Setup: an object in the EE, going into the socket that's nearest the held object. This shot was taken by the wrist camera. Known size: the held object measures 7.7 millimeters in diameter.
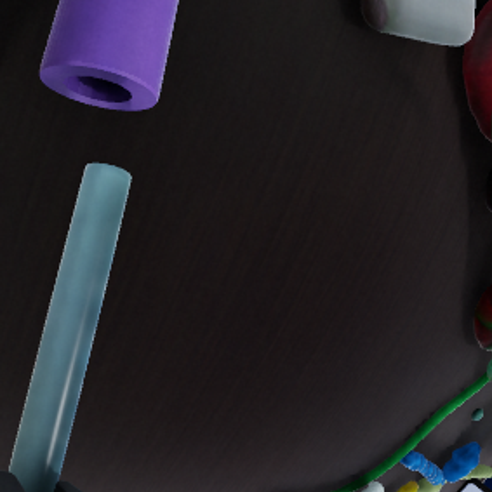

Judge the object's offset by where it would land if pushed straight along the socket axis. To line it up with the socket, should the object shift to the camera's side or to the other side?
the camera's side
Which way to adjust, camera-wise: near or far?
Near.
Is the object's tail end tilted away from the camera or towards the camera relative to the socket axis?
towards
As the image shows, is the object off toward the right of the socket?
Yes
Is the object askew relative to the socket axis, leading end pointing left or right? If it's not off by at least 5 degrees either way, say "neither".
neither
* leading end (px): (108, 172)
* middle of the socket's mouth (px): (97, 89)
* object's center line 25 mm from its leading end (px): (71, 324)
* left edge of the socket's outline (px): (62, 81)
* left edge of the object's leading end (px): (85, 166)
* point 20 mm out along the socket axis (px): (69, 208)
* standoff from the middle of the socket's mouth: 13 mm
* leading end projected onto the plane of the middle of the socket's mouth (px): (125, 99)
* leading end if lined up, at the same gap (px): (79, 163)
